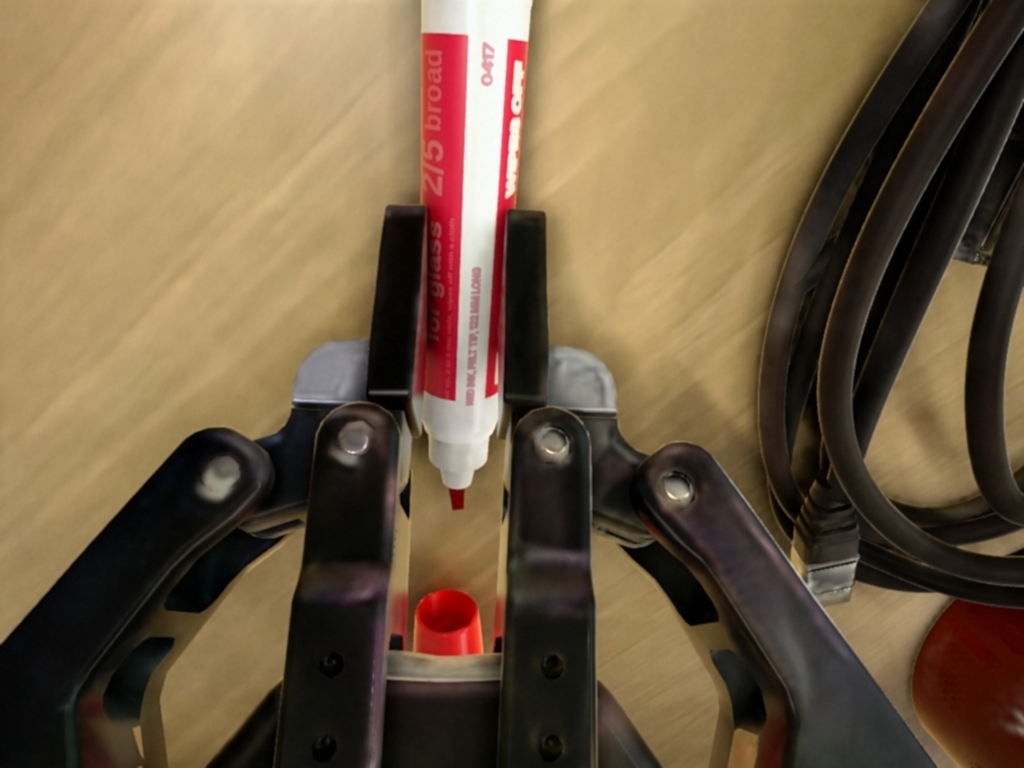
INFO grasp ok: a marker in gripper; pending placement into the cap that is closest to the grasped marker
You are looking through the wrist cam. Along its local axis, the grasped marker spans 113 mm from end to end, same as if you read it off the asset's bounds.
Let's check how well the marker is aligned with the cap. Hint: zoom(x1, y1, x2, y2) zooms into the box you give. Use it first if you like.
zoom(310, 370, 620, 680)
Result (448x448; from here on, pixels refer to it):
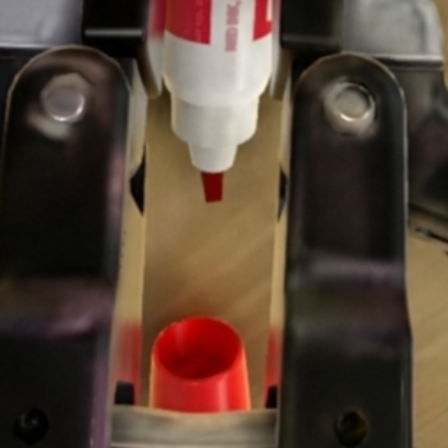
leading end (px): (212, 197)
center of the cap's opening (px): (198, 348)
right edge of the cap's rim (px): (238, 345)
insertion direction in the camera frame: [-0.01, 0.91, 0.42]
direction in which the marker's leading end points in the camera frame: [-0.07, 0.90, 0.43]
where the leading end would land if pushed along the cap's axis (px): (217, 343)
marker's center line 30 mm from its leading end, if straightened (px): (206, 26)
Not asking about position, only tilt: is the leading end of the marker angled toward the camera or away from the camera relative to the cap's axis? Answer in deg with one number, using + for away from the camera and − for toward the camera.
1
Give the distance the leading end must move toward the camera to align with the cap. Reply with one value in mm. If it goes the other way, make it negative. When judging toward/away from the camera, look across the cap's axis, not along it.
0.9
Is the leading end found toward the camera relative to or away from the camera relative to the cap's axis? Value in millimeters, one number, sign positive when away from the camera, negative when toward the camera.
0.9
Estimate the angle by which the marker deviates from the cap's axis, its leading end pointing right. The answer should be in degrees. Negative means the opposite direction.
-3
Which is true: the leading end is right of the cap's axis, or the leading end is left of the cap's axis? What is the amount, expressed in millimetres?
right, 3.3 mm
